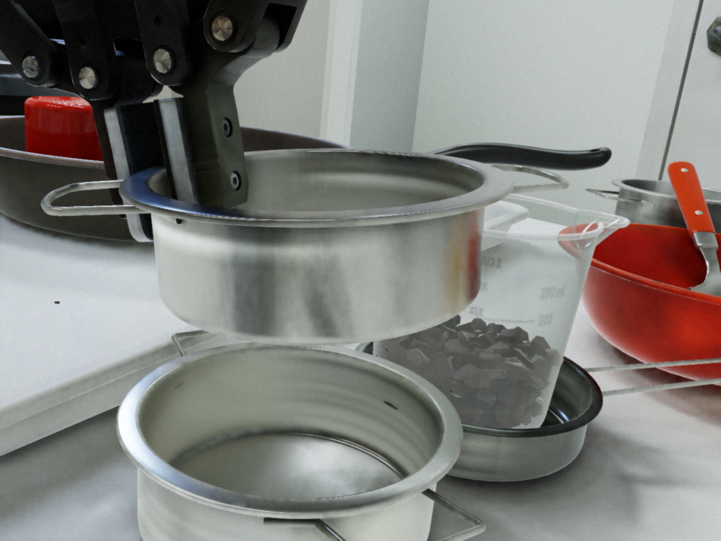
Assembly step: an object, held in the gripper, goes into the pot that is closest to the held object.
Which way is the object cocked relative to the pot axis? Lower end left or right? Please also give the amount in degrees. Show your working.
Lower end at (321, 284)
30 mm back along its center line: (319, 174)
If it were straight, that would be at (330, 174)
The difference has a component of 11.4 px left
At about 3.87 px/mm, that's 11.4 / 3.87 = 2.9 mm
Its rear end leans asin(2.9 / 30) = 6° that way, so its lower end points right
Answer: Right, 6 degrees

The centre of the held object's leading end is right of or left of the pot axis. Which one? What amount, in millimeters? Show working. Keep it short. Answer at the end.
Lower end at (321, 284), pot at (295, 406)
Gap along the axis ≈ 38.9 mm
Pushed straight in, it lands at (311, 412)
Its miss has a component of 16.7 px right
Scale that way ≈ 3.45 px/mm
Offset = 16.7 / 3.45 = 4.8 mm
Answer: Right, 4.8 mm

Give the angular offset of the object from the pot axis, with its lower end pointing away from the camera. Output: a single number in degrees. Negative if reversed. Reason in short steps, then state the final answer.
If it were straight, the object would be seen about 72° from end-on
It's seen about 71° from end-on
Its rear end leans 72 - 71 = 1° towards the camera, so its lower end points away from the camera
Answer: +1

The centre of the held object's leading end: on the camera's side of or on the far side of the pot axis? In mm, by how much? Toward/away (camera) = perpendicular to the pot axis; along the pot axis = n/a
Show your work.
Lower end at (321, 284), pot at (295, 406)
Gap along the axis ≈ 38.9 mm
Pushed straight in, it lands at (311, 412)
Its miss has a component of 4.8 px towards the camera
Scale that way ≈ 1.68 px/mm
Offset = 4.8 / 1.68 = 2.9 mm
Answer: Camera's side, 2.9 mm
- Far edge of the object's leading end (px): (323, 242)
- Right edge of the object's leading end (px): (475, 281)
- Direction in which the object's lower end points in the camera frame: [0.00, 0.95, 0.31]
